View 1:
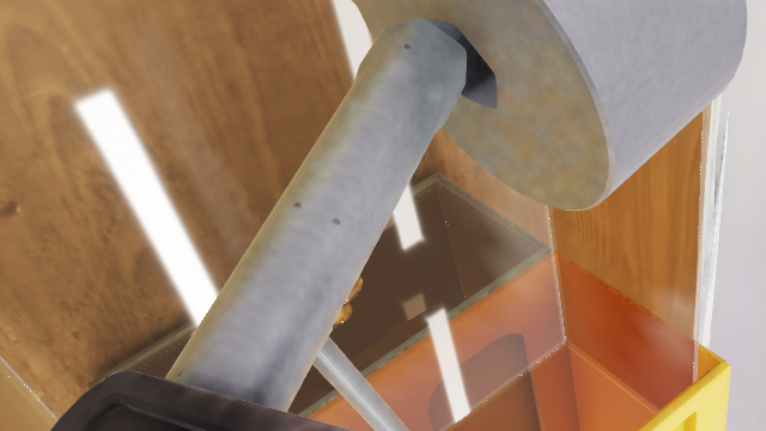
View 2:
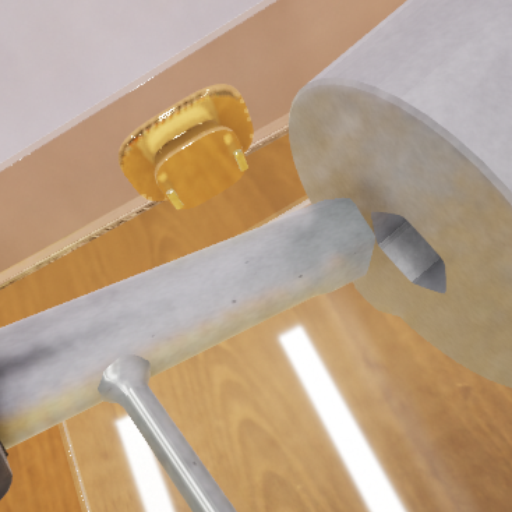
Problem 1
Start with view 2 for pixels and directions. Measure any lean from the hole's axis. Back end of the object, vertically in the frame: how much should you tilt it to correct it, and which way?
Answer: 11.3°, down
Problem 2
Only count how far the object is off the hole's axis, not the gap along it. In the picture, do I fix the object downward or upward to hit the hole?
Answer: Fix it downward in the picture.
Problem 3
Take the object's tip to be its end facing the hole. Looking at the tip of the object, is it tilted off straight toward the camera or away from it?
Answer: Away
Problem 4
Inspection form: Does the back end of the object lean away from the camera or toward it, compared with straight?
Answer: The back end leans 25.6° toward the camera.
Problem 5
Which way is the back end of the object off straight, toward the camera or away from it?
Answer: Toward the camera, by 25.6°.
